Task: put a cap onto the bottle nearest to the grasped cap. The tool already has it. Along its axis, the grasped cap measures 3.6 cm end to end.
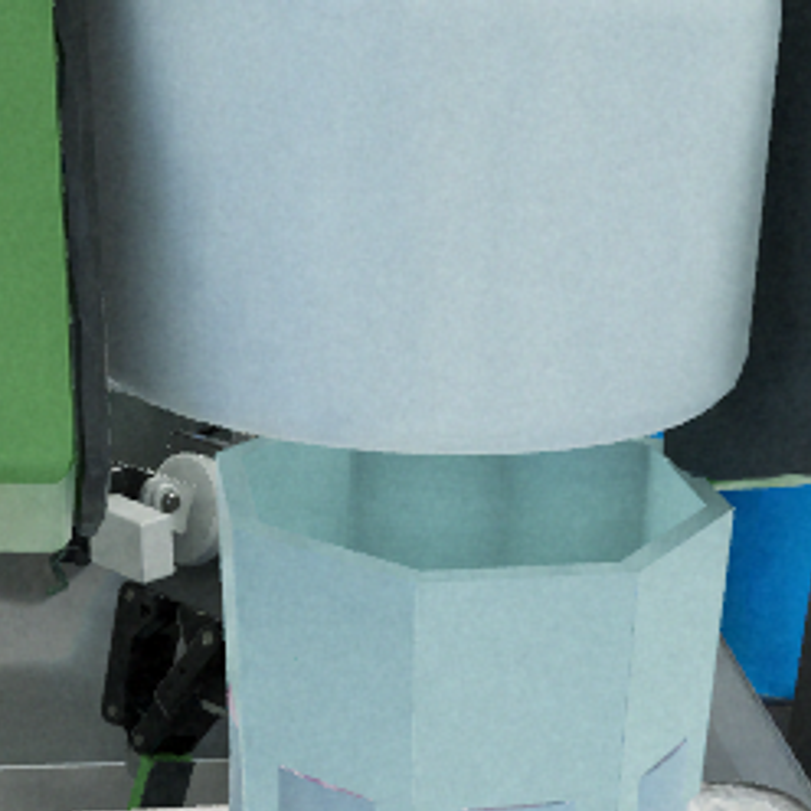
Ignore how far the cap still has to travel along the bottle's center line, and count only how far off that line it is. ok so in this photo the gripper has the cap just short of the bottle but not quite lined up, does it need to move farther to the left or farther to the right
farther to the right
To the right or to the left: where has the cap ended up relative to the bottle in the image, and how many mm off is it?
To the left, 3.1 mm
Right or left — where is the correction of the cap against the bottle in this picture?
Right
